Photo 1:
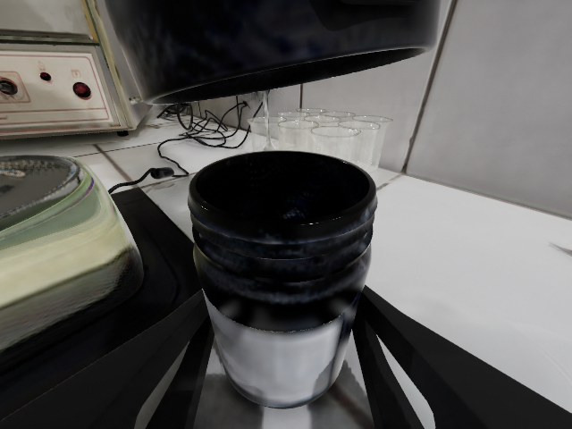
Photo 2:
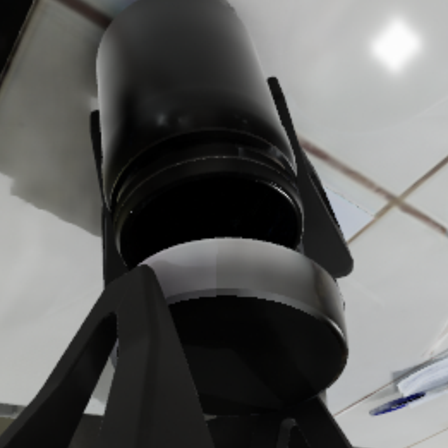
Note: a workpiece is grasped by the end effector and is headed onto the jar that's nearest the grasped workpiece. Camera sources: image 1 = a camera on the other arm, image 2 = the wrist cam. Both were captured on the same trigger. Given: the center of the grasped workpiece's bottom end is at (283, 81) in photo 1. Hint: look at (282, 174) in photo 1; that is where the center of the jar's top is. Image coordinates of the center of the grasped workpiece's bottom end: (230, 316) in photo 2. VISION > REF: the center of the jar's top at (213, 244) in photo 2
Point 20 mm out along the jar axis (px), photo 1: (282, 106)
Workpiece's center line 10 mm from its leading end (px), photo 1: (276, 33)
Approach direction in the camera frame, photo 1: [-0.01, 0.85, 0.53]
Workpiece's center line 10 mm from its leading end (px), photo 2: (229, 345)
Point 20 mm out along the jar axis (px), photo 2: (224, 295)
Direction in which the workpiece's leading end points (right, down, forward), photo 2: [-0.01, -0.82, 0.57]
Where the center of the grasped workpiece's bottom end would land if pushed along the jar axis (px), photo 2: (216, 249)
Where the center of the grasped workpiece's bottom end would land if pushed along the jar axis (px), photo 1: (283, 178)
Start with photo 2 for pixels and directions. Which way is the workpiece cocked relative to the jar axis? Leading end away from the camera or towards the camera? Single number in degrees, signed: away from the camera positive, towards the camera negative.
+5
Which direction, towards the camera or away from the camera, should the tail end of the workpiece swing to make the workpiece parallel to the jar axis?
Away
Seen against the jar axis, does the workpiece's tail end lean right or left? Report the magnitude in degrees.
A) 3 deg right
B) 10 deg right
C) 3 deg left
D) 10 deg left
D
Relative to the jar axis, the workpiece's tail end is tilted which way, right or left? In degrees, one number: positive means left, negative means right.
+10
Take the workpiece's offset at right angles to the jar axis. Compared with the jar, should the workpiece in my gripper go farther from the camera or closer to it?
It should go closer to the camera.
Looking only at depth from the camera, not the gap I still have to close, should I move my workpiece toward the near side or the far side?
Toward the near side.
